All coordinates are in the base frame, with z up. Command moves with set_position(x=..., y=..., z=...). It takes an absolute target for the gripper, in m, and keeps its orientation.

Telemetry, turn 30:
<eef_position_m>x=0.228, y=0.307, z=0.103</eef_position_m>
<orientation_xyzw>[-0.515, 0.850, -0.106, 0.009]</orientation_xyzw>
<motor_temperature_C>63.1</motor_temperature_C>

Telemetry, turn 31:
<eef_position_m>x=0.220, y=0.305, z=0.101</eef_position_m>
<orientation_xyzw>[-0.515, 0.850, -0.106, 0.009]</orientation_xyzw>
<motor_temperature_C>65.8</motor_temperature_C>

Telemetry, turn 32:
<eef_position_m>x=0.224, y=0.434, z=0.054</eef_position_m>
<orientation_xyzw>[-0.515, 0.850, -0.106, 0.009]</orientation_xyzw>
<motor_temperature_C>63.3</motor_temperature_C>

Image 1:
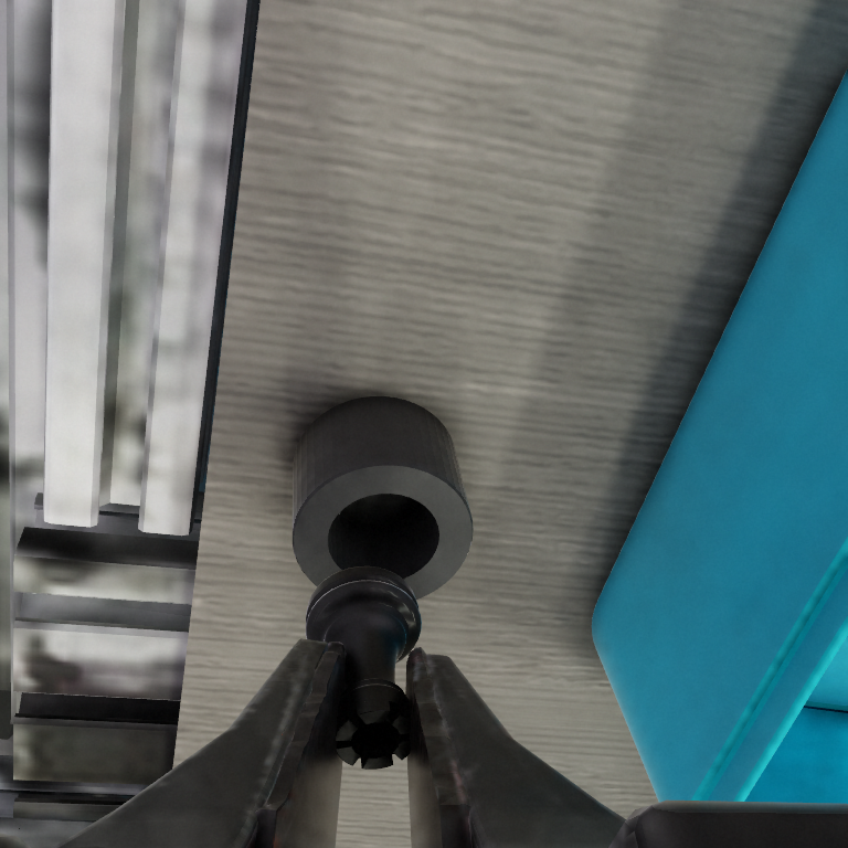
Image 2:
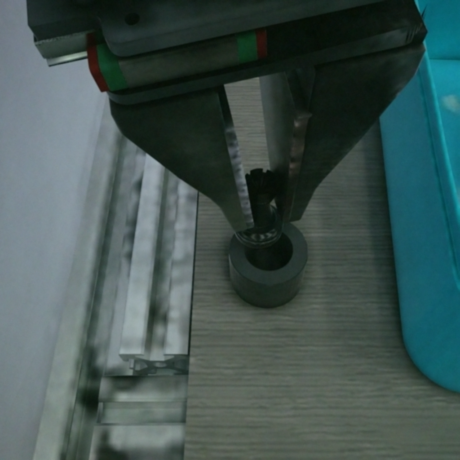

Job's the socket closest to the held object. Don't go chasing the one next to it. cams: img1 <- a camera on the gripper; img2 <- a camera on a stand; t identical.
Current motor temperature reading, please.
63.3 C
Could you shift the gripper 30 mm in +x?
set_position(x=0.254, y=0.434, z=0.054)
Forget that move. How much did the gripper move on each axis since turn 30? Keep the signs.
x=-0.004, y=0.127, z=-0.049
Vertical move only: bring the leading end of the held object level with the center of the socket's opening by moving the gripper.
set_position(x=0.224, y=0.434, z=0.037)
